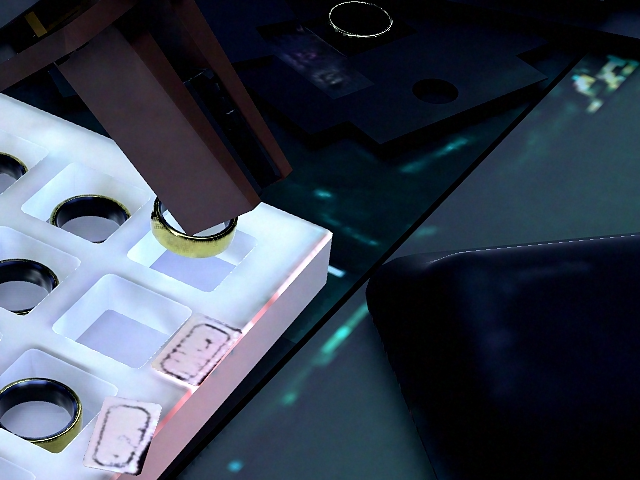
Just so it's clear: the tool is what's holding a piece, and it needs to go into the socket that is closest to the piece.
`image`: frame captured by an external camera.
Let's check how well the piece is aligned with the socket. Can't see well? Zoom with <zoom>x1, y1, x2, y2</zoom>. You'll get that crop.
<zoom>30, 170, 300, 440</zoom>
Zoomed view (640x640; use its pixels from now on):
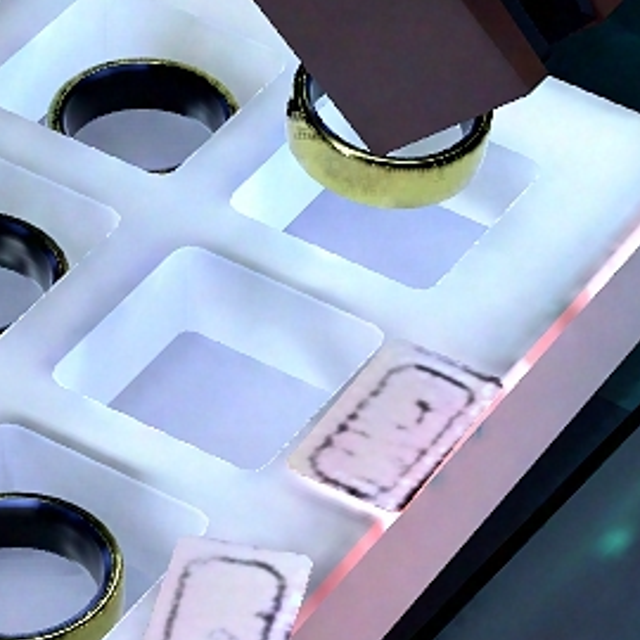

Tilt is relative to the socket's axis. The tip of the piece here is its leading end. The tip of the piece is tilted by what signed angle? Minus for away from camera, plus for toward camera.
-4°

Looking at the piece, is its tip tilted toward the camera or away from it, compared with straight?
away

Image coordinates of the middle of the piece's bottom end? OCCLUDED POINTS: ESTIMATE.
x=384, y=140

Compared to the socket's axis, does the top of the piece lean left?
no

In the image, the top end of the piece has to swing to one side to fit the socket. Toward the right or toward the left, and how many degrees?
Toward the left, 6°

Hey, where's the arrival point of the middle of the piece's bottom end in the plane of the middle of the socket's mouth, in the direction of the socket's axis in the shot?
x=381, y=187

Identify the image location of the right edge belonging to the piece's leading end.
x=483, y=155

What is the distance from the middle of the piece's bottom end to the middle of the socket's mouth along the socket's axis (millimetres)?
7.1 mm

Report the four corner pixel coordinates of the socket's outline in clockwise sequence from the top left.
x=225, y=204, x=350, y=83, x=545, y=166, x=427, y=292

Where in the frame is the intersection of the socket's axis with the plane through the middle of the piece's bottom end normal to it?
x=390, y=138

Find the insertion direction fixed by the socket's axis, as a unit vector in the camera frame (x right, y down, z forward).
[-0.09, 0.77, 0.64]

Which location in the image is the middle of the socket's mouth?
x=387, y=185

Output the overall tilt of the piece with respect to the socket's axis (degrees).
7°
